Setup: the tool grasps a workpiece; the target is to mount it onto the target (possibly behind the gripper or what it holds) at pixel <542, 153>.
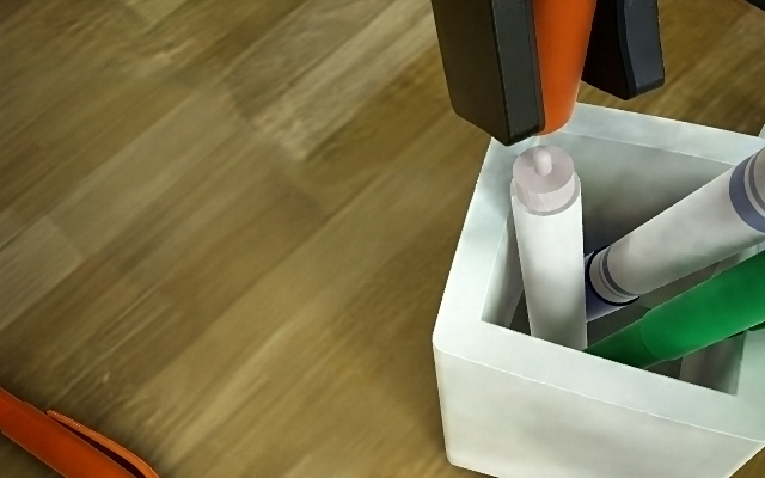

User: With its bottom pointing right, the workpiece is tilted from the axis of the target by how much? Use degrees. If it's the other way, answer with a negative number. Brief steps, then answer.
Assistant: Bottom at (529, 102)
20 mm back along its center line: (543, 18)
If it were straight, that would be at (534, 26)
The difference has a component of 7.7 px right
At about 6.39 px/mm, that's 7.7 / 6.39 = 1.2 mm
Its top leans asin(1.2 / 20) = 3° that way, so its bottom points left
Final answer: -3

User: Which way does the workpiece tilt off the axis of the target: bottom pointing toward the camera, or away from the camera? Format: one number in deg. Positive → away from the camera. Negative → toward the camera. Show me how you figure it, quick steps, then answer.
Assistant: If it were straight, the workpiece would be seen about 36° from end-on
It's seen about 42° from end-on
Its top leans 42 - 36 = 6° away from the camera, so its bottom points toward the camera
Final answer: -6
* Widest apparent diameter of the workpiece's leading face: 90 px
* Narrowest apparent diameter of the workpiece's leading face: 67 px
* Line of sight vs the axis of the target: 33 degrees
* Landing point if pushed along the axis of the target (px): (525, 150)
